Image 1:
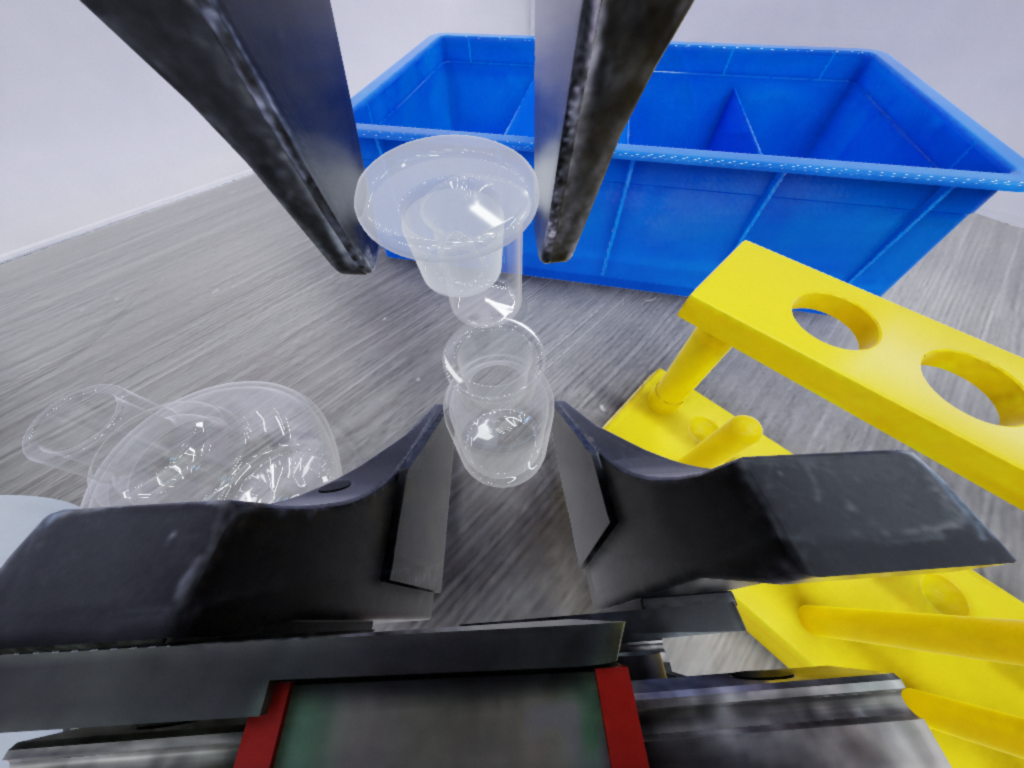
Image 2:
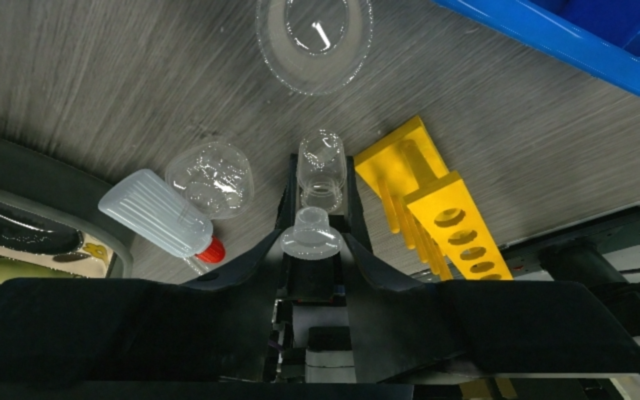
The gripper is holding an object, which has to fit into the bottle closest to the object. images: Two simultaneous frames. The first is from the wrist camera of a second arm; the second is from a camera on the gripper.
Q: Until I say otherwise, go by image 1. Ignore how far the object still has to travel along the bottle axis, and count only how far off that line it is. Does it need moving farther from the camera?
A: No.
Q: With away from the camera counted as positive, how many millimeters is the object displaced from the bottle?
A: 11 mm
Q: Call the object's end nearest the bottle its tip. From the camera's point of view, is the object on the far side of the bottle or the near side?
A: The far side
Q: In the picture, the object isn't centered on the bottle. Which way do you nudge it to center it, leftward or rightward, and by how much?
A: Rightward, 6 mm
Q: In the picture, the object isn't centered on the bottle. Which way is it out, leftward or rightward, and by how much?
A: Leftward, 6 mm
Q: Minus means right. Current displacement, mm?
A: 6 mm
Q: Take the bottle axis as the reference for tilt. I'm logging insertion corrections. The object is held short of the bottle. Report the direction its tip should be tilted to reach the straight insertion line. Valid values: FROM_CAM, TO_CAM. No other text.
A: TO_CAM
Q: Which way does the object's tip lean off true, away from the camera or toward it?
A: Away
